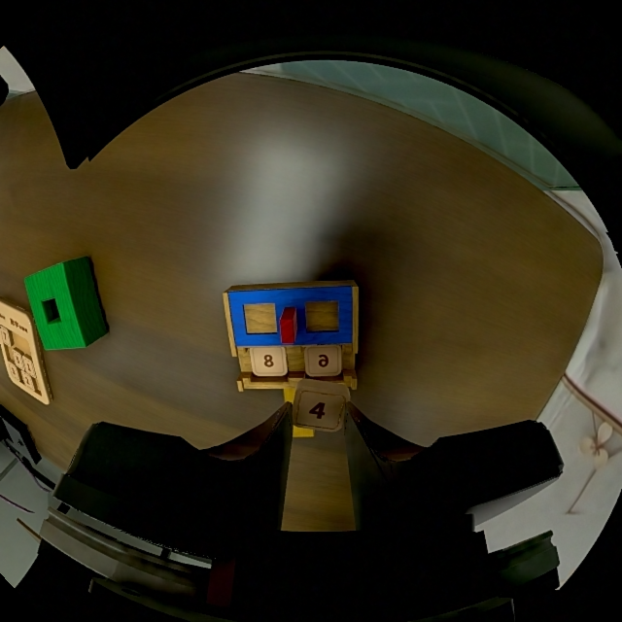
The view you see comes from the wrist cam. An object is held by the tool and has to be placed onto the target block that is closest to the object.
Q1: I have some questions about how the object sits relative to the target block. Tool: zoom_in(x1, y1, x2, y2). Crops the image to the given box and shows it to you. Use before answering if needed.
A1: zoom_in(230, 260, 420, 450)
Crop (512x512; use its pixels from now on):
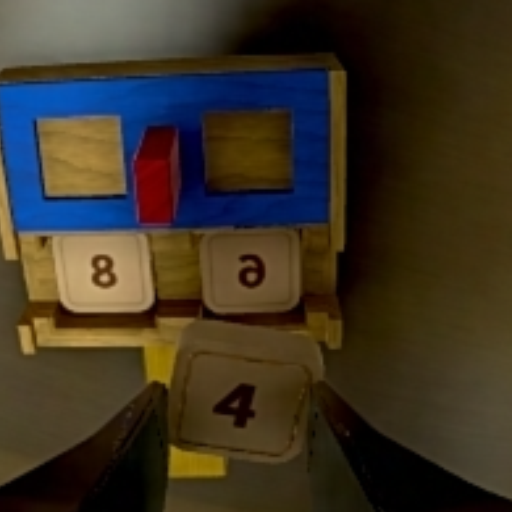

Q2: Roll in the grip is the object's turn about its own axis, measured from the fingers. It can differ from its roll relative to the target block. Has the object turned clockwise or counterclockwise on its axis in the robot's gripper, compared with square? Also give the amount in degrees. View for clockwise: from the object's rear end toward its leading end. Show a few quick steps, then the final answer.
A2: Across its leading end, its midline runs from (171, 372) to (309, 392)
Square in the fingers, that would run from (170, 384) to (311, 381)
So it's rolled about 12° clockwise
=> Clockwise, 12°

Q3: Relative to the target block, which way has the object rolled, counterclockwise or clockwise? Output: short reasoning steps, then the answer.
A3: Across its leading end, its midline runs from (171, 372) to (309, 392)
Matched to the target block, that would run from (170, 385) to (311, 380)
So it's rolled about 13° clockwise
=> Clockwise

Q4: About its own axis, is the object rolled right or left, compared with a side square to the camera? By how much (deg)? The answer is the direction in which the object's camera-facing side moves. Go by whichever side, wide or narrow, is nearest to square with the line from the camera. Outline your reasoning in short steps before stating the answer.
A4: Across its leading end, its midline runs from (171, 372) to (309, 392)
Square to the camera, that would run from (170, 383) to (311, 381)
So it's rolled about 11° right
=> Right, 11°

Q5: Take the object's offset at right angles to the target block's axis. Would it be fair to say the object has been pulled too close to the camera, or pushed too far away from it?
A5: pulled

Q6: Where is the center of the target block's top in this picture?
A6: (250, 270)

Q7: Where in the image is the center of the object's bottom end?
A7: (241, 383)

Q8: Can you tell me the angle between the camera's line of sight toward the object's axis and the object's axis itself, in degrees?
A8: 36°

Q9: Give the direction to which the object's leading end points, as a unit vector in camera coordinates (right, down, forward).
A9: [0.02, -0.30, 0.95]

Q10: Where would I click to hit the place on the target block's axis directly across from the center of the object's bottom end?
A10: (256, 415)

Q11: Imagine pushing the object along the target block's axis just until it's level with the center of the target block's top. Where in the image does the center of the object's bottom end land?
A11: (240, 243)
